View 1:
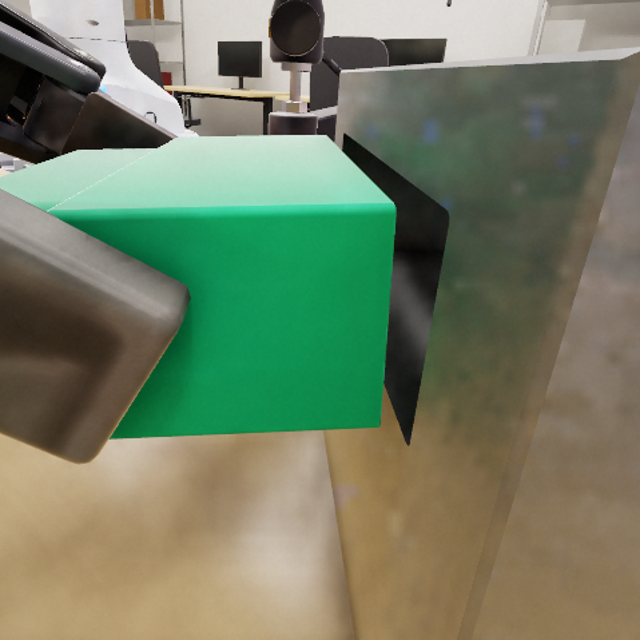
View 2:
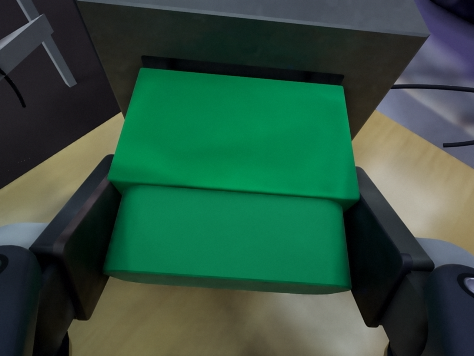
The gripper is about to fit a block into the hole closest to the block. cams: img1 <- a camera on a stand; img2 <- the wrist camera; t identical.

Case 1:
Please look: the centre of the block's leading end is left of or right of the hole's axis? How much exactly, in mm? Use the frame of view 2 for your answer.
left, 0.1 mm
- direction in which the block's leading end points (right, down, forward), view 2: [0.06, -0.89, 0.45]
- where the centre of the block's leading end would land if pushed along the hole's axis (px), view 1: (365, 235)
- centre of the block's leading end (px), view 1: (344, 235)
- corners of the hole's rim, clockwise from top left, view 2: (140, 54), (345, 74), (312, 138), (158, 125)

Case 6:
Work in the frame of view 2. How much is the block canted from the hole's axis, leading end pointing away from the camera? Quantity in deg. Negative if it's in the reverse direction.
-2.9

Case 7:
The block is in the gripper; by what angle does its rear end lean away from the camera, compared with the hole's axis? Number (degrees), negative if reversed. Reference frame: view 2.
2.9

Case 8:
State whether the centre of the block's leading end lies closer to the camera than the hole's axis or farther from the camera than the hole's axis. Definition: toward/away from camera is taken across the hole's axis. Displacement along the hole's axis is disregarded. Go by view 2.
closer

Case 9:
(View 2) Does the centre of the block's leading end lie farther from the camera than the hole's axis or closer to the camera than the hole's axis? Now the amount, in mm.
closer, 0.8 mm
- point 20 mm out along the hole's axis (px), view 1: (262, 237)
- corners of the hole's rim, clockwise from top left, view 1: (343, 132), (451, 213), (408, 450), (333, 249)
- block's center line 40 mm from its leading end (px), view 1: (134, 240)
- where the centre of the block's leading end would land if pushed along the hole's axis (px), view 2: (239, 101)
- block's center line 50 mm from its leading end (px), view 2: (229, 253)
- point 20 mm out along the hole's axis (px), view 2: (237, 147)

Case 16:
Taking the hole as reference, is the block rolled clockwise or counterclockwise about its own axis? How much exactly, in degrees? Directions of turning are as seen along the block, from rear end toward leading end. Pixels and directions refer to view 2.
counterclockwise, 0.9 degrees
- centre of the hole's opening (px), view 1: (365, 239)
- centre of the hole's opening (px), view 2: (240, 103)
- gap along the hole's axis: 4.2 mm
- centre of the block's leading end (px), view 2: (239, 110)

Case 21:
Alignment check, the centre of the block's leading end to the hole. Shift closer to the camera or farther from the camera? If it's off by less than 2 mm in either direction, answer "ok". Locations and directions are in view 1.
ok
